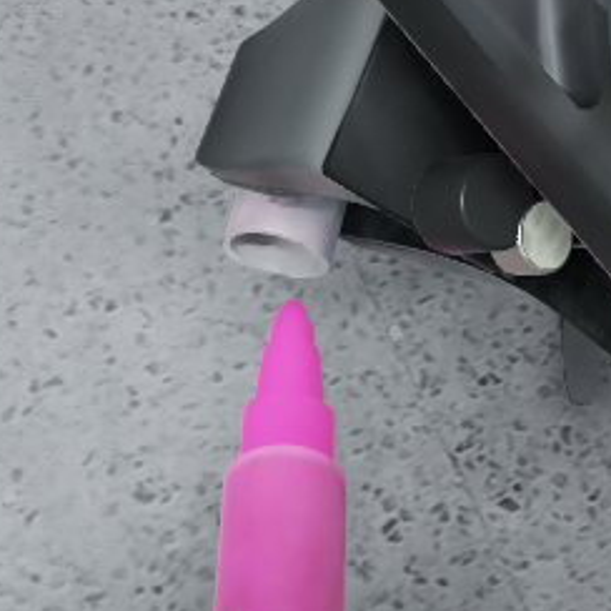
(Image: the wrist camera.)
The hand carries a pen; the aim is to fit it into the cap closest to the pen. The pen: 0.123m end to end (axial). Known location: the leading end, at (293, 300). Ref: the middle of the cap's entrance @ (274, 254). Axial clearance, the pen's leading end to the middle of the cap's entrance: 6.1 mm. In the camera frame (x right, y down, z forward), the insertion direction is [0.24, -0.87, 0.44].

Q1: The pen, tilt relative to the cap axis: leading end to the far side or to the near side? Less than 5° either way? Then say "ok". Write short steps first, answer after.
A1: If it were straight, the pen would be seen about 69° from end-on
It's seen about 57° from end-on
Its tail end leans 69 - 57 = 12° to the near side, so its leading end points to the far side
=> Far side
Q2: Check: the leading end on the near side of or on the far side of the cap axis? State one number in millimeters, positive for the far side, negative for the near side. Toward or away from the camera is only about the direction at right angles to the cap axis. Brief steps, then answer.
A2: Leading end at (293, 300), cap at (274, 254)
Gap along the axis ≈ 6.1 mm
Pushed straight in, it lands at (304, 259)
Its miss has a component of 2.7 px to the near side
Scale that way ≈ 2.88 px/mm
Offset = 2.7 / 2.88 = 0.9 mm
=> -0.9
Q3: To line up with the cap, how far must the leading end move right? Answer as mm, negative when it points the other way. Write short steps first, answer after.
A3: Leading end at (293, 300), cap at (274, 254)
Gap along the axis ≈ 6.1 mm
Pushed straight in, it lands at (304, 259)
Its miss has a component of 30.2 px right
Scale that way ≈ 7.44 px/mm
Offset = 30.2 / 7.44 = 4.1 mm
=> -4.1
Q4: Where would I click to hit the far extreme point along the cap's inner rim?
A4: (270, 271)
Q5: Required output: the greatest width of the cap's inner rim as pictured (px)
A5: 92
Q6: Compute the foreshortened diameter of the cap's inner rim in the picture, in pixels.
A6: 36
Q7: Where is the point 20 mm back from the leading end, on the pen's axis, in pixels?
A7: (287, 436)
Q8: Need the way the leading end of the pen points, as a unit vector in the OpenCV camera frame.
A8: [0.04, -0.78, 0.62]
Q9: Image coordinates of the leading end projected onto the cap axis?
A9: (263, 295)
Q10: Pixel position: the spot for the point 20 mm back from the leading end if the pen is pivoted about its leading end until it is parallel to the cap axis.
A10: (256, 444)
